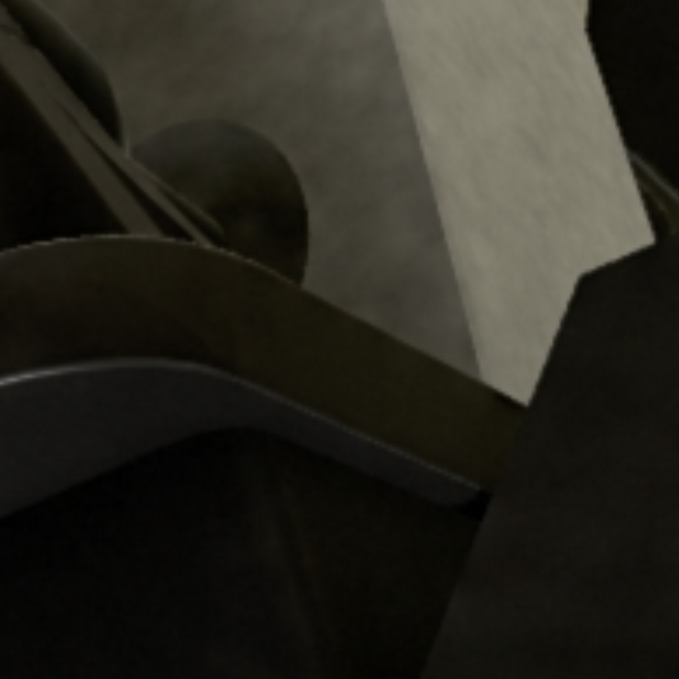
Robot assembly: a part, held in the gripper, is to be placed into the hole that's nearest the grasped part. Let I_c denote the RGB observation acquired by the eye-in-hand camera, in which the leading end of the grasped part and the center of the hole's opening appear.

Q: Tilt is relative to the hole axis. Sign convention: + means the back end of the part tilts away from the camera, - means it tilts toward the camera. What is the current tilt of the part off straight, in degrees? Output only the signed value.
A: -3
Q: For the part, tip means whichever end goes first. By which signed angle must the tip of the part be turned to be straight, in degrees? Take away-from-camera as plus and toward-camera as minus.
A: -3°
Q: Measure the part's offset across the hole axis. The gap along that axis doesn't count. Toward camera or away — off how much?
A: 15.5 mm toward the camera.
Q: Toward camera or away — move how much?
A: 15.5 mm away from the camera.
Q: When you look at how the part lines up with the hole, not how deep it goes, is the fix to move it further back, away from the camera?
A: Yes
